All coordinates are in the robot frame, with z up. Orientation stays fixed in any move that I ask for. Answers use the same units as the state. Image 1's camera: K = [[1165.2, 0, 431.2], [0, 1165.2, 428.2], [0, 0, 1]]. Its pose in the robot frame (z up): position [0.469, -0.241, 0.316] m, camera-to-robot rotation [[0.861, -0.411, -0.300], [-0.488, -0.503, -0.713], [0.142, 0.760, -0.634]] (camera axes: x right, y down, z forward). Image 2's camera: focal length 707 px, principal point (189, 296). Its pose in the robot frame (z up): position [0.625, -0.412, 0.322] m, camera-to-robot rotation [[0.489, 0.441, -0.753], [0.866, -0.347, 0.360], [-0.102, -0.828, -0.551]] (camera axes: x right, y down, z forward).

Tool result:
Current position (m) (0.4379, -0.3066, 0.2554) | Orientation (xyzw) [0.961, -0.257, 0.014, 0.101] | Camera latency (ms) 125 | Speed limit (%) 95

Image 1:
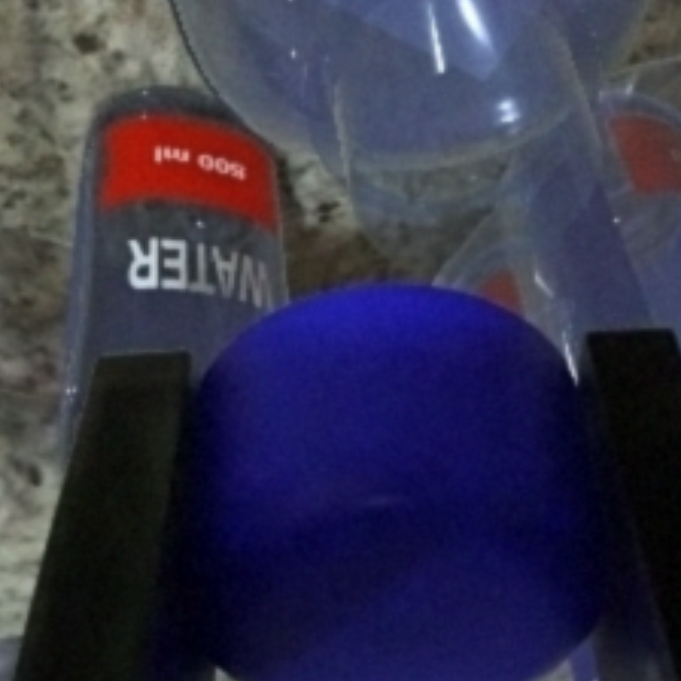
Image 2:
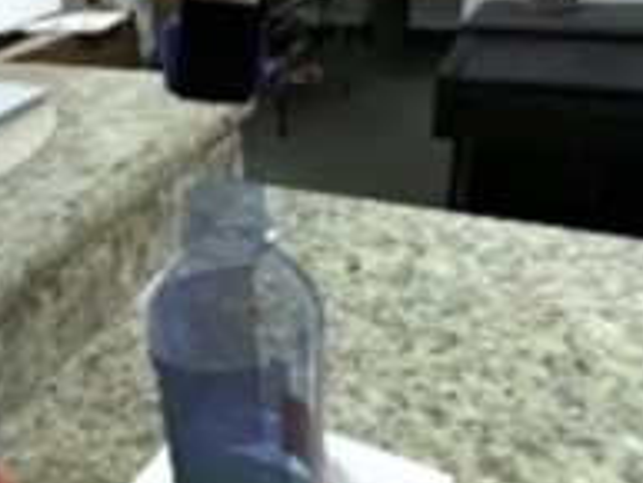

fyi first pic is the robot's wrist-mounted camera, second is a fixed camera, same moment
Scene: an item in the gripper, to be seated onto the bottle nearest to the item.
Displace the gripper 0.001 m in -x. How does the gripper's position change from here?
(-0.0010, 0.0000, 0.0000)
